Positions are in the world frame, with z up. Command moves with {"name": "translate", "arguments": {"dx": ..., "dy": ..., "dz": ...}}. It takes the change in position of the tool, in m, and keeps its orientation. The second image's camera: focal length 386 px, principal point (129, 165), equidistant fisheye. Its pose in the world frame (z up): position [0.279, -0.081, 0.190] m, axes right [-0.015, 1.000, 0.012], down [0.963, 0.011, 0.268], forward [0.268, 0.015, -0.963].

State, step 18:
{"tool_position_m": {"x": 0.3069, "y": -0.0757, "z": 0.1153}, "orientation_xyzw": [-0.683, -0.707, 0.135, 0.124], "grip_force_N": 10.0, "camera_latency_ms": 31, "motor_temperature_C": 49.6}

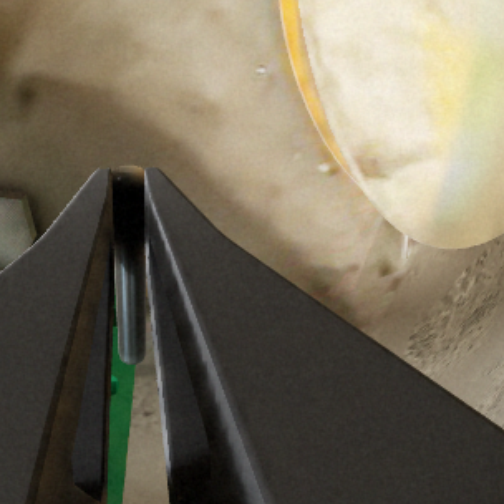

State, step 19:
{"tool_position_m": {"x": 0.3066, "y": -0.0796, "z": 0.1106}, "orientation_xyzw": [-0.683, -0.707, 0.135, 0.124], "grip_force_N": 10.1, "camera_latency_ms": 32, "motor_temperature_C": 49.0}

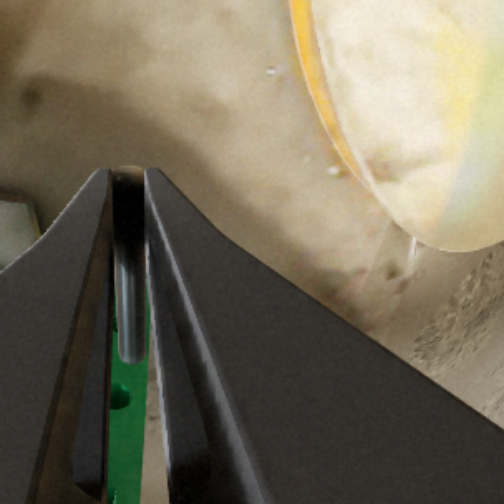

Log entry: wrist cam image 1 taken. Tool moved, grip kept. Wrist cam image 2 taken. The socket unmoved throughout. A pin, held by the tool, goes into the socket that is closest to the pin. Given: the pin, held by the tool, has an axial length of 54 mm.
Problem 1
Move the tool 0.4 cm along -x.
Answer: {"name": "translate", "arguments": {"dx": -0.0040, "dy": 0.0000, "dz": 0.0000}}
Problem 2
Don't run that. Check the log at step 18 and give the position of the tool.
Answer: {"x": 0.3069, "y": -0.0757, "z": 0.1153}
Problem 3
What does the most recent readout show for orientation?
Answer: [-0.683, -0.707, 0.135, 0.124]
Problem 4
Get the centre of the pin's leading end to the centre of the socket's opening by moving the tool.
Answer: {"name": "translate", "arguments": {"dx": 0.0206, "dy": -0.0053, "dz": -0.0034}}
